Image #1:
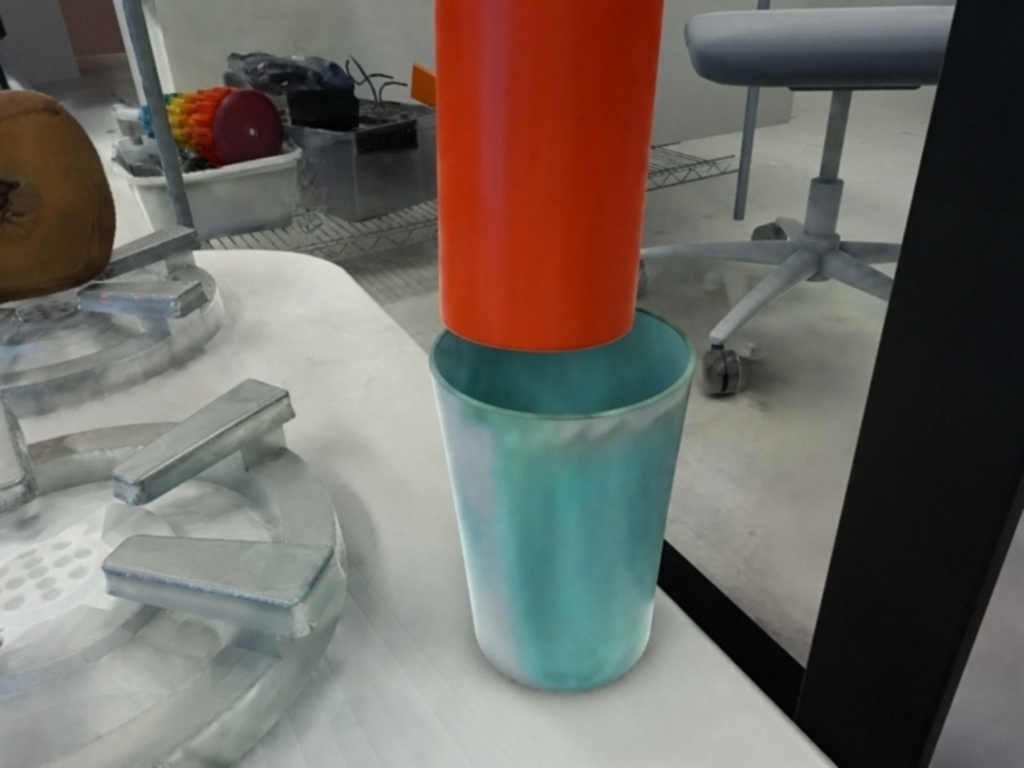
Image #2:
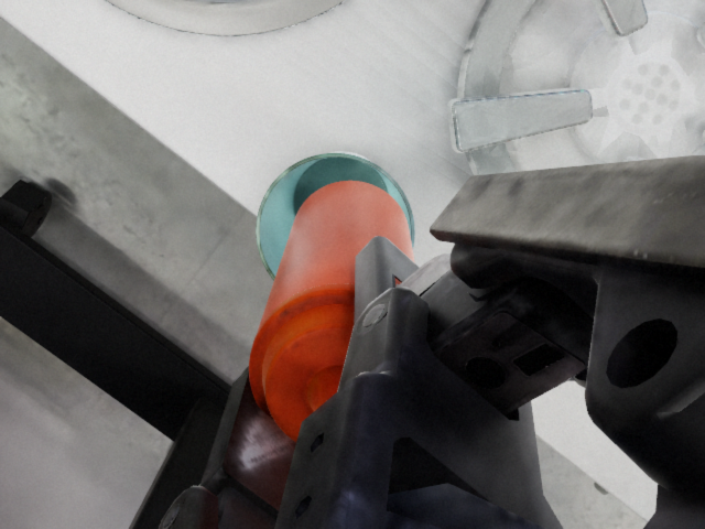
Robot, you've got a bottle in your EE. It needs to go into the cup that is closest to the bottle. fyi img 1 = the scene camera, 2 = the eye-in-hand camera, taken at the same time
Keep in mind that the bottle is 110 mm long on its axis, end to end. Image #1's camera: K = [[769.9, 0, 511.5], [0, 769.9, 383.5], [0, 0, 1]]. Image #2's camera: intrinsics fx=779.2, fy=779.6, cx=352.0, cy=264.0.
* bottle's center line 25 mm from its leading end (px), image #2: x=348, y=266
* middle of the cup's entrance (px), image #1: x=560, y=347
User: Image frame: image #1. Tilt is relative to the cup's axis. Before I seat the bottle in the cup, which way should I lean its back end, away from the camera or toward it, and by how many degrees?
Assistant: Toward the camera, by 7 degrees.
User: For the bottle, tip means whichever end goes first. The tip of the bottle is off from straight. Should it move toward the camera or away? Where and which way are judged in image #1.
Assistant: away
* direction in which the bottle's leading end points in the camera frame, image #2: [0.02, -0.34, 0.94]
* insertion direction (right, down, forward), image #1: [0.04, 0.87, 0.49]
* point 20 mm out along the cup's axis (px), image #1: x=560, y=239
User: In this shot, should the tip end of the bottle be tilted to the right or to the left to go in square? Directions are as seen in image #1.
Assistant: It should be tilted to the right.
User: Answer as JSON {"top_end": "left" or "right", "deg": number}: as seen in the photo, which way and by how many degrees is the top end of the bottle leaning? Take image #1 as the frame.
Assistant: {"top_end": "right", "deg": 3}
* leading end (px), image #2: x=350, y=236
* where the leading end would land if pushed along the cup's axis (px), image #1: x=536, y=343
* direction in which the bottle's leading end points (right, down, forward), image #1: [-0.02, 0.92, 0.39]
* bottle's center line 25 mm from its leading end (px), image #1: x=541, y=175
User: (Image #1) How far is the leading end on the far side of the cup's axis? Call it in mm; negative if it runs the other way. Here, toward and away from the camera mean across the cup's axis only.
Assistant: 2
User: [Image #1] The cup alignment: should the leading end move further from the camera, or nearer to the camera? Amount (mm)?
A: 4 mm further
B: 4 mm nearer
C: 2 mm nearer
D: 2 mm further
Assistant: C
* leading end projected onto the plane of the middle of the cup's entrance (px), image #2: x=350, y=234
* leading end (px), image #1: x=536, y=320
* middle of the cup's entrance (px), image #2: x=335, y=233
